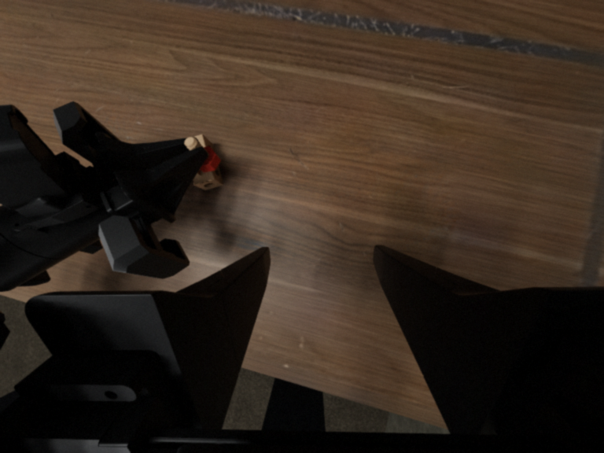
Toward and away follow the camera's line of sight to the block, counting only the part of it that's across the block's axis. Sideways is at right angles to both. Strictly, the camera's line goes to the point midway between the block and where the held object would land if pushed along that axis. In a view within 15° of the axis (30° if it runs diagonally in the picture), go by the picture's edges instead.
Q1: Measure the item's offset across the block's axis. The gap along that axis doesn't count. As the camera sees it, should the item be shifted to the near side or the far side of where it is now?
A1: the far side
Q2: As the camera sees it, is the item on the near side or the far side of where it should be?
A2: the near side
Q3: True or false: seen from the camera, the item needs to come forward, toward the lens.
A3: False
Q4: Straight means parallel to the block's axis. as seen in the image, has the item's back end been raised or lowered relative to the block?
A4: it's been raised.
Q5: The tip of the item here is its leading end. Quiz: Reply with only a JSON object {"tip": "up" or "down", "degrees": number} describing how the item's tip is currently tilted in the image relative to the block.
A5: {"tip": "down", "degrees": 9}
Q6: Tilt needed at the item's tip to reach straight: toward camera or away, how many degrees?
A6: Away, 11°
